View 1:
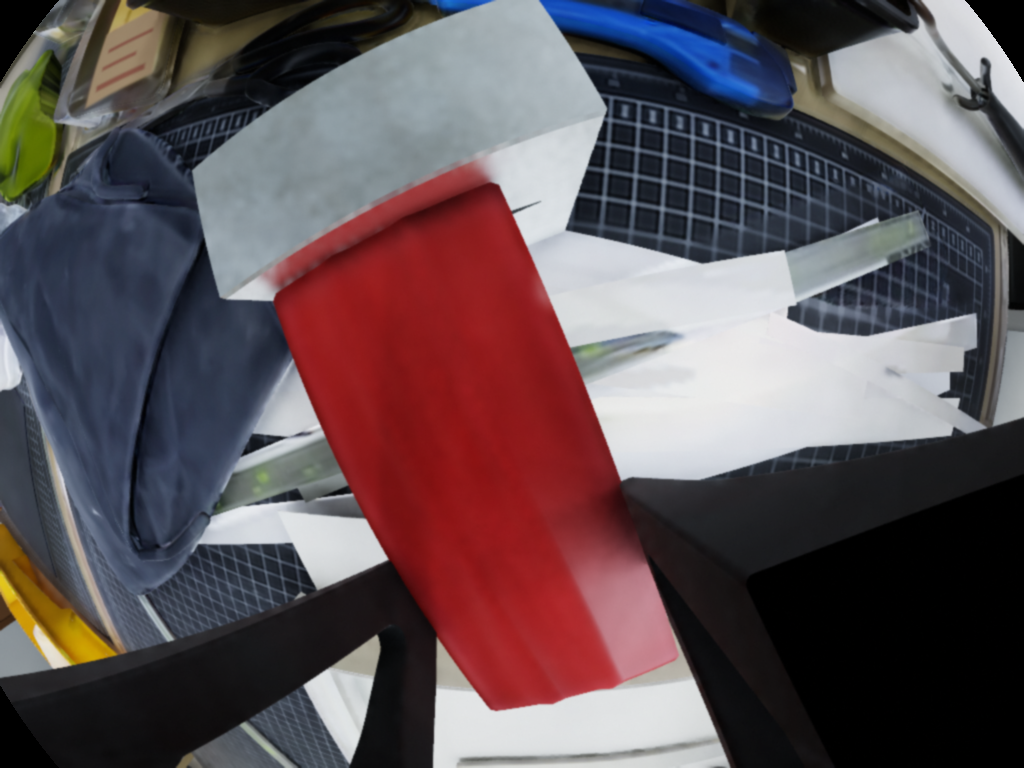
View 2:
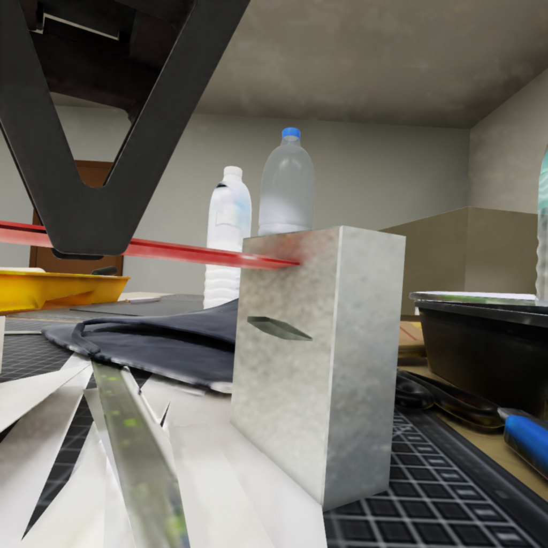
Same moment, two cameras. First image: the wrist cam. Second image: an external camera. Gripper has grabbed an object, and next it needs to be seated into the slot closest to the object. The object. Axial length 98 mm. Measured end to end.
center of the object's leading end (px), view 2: (268, 263)
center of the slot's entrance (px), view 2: (275, 327)
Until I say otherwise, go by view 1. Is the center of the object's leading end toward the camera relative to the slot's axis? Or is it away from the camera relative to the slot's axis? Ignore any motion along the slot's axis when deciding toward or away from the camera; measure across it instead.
toward
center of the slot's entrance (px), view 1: (444, 241)
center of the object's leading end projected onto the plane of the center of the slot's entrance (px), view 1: (373, 235)
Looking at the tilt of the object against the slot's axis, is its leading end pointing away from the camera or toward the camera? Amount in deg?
1° away
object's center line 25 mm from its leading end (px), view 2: (204, 256)
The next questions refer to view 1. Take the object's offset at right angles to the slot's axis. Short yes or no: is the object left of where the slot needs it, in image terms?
Yes
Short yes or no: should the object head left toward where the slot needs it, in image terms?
No
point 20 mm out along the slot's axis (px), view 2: (222, 328)
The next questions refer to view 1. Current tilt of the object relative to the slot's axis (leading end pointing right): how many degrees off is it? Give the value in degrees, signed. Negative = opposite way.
0
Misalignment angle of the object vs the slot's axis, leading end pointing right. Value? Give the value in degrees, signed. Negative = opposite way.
0
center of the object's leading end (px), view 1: (374, 237)
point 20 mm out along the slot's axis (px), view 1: (479, 326)
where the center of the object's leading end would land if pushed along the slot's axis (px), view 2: (269, 263)
